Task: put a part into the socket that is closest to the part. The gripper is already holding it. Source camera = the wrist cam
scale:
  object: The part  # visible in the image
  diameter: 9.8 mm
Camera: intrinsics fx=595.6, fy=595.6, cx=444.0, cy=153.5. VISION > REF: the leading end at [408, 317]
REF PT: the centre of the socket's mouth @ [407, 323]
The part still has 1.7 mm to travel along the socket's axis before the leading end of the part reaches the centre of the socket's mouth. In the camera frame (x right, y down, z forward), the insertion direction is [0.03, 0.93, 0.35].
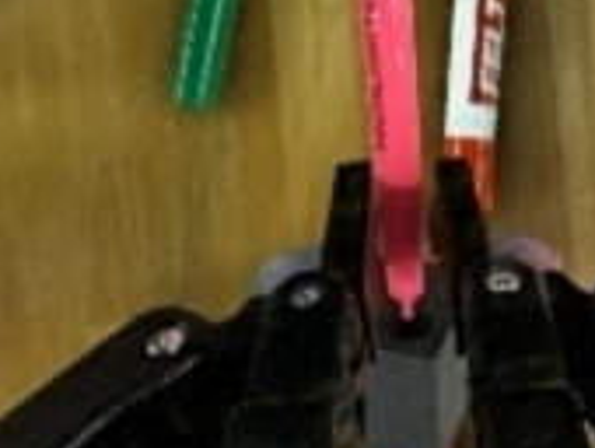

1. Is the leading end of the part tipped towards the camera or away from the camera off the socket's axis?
away

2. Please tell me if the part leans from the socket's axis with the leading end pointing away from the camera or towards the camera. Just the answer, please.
away

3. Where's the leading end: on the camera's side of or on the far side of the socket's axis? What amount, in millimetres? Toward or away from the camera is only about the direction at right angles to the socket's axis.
0 mm
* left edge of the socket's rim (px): [381, 326]
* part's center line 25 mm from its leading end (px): [402, 235]
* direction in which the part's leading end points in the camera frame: [0.02, 0.87, 0.49]
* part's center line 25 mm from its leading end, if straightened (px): [402, 226]
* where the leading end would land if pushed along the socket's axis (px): [408, 323]
